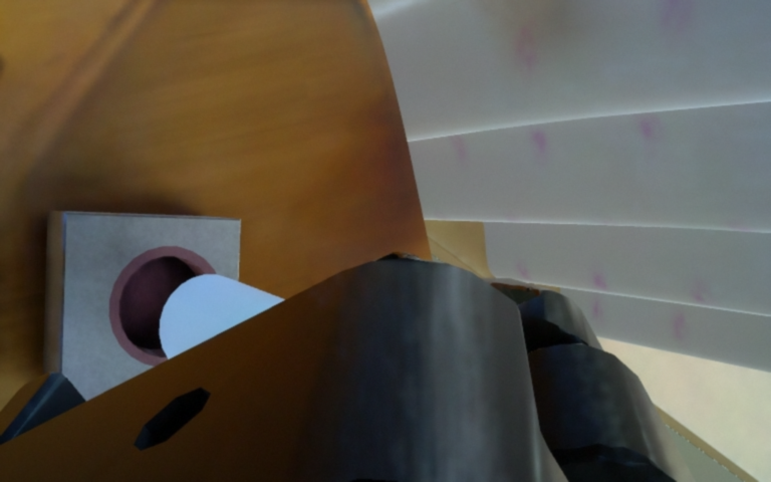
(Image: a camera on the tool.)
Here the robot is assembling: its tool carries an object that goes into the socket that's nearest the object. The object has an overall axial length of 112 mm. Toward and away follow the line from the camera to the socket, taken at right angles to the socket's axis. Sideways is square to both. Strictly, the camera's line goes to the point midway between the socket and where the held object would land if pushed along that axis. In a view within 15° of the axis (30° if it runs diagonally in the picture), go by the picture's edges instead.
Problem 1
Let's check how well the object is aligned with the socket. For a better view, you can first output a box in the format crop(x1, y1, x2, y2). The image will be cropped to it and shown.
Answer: crop(80, 240, 290, 450)
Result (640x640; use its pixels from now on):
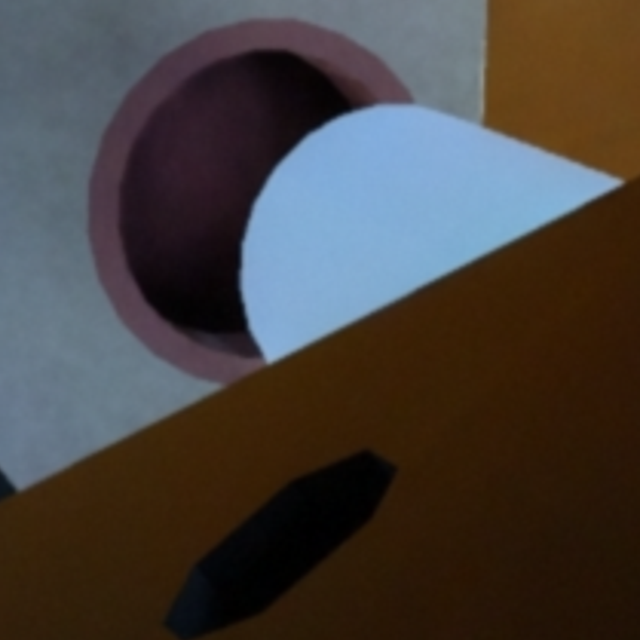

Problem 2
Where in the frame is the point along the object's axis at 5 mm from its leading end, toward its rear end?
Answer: (404, 270)

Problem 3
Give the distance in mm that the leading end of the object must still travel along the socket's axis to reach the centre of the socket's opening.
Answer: 20.6 mm

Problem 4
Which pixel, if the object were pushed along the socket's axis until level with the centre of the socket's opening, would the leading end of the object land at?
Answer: (318, 227)

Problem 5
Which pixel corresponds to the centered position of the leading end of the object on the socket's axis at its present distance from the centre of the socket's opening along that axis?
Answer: (333, 234)

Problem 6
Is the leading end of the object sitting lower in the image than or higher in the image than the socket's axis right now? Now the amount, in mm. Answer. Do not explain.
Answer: 0.0 mm

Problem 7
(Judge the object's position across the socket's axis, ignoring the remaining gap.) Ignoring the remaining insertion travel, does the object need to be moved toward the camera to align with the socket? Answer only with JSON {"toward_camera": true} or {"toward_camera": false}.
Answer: {"toward_camera": true}

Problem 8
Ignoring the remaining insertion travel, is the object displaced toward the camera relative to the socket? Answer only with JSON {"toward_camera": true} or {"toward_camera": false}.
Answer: {"toward_camera": false}
